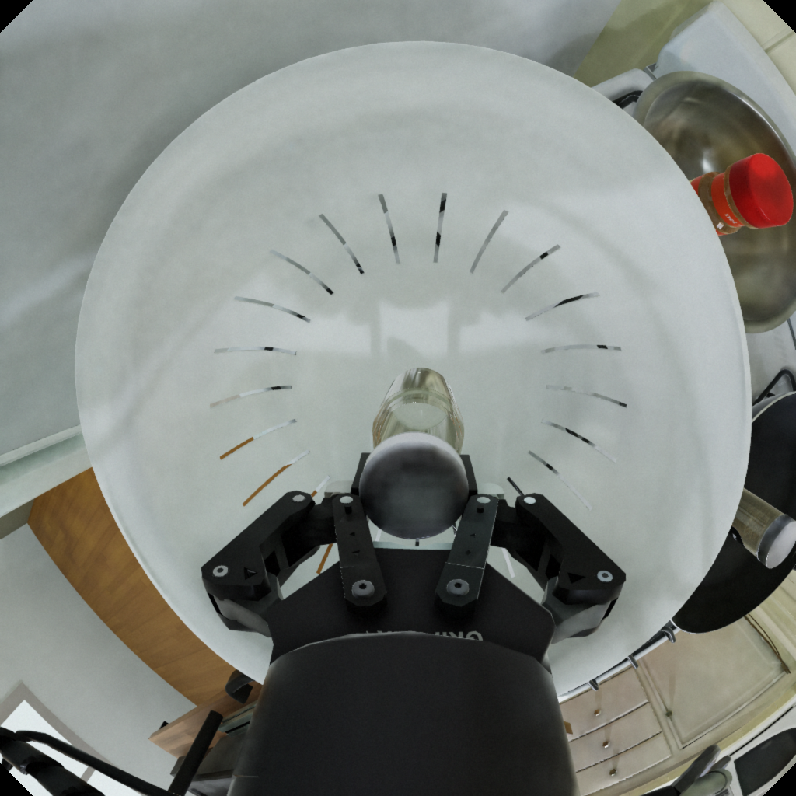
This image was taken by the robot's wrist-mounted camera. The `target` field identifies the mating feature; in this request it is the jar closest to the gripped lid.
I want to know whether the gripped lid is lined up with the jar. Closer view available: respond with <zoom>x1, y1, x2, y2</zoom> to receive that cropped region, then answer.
<zoom>300, 340, 510, 550</zoom>
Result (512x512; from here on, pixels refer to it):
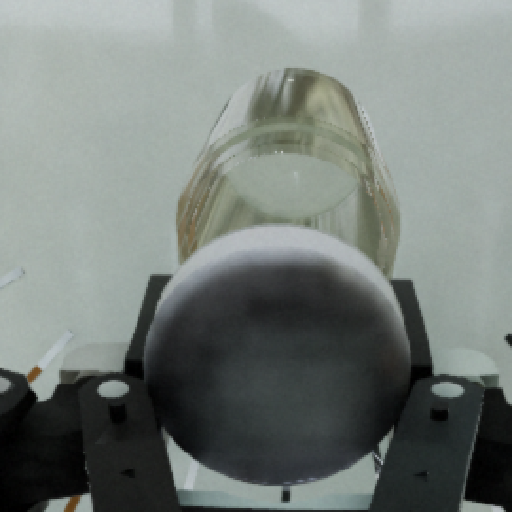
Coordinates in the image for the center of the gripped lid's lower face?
(278, 342)
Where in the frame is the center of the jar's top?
(286, 251)
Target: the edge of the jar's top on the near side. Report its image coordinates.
(293, 142)
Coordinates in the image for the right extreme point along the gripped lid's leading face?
(404, 349)
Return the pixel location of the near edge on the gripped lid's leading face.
(286, 222)
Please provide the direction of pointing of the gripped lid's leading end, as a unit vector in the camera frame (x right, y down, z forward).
[0.06, -0.18, 0.98]
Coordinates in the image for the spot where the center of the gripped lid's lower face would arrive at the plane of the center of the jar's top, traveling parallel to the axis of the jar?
(279, 334)
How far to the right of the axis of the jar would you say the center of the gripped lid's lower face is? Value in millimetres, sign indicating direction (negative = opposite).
-0.3
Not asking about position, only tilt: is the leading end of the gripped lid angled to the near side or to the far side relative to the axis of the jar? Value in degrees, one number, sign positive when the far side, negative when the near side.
1.5
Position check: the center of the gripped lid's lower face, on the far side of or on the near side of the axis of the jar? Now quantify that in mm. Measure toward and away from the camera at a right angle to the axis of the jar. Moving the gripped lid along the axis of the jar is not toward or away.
16.2 mm to the far side
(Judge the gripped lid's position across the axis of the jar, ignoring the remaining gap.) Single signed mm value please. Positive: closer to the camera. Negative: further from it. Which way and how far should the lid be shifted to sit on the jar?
16.2
